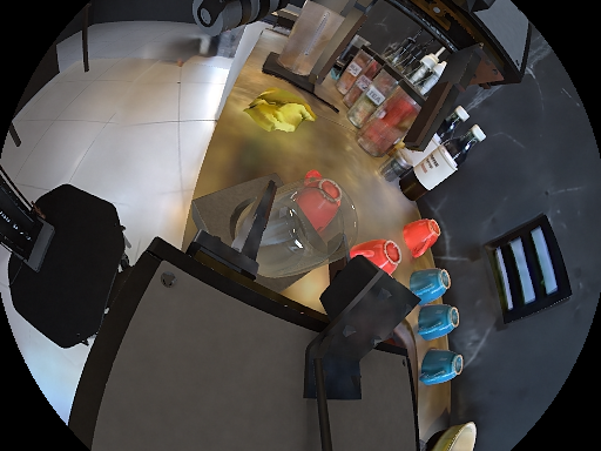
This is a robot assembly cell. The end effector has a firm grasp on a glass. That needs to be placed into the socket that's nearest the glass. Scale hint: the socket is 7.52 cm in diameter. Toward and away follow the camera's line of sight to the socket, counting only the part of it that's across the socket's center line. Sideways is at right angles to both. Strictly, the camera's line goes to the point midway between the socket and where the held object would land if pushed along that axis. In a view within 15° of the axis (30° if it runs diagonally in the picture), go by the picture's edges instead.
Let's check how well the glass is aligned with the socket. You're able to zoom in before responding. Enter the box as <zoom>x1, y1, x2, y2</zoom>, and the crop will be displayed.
<zoom>120, 90, 360, 330</zoom>
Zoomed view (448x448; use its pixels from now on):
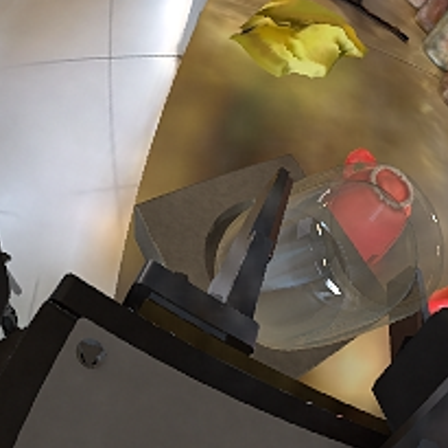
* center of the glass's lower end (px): [286, 274]
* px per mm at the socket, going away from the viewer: 1.6
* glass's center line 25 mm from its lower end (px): [310, 265]

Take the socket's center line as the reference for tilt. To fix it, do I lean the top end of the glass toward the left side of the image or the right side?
Left side

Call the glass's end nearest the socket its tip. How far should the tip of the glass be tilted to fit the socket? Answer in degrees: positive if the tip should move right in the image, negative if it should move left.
+13°

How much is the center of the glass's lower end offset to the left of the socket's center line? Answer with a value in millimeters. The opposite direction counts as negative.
-10.2

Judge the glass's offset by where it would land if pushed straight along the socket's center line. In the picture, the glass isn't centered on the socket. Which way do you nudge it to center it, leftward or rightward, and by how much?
Leftward, 10.2 mm
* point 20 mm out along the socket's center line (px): [286, 240]

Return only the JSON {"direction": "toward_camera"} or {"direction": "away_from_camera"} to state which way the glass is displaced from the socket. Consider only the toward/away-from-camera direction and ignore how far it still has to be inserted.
{"direction": "toward_camera"}

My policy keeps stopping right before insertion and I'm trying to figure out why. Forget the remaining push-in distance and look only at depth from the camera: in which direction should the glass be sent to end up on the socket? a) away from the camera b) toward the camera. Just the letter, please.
a
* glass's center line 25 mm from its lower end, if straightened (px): [305, 252]
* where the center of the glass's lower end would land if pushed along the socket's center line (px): [278, 283]
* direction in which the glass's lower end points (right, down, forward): [-0.54, 0.21, 0.82]
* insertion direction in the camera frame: [-0.43, 0.44, 0.79]

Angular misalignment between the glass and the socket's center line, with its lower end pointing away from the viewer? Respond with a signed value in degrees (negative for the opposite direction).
8

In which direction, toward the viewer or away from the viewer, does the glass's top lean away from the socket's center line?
toward
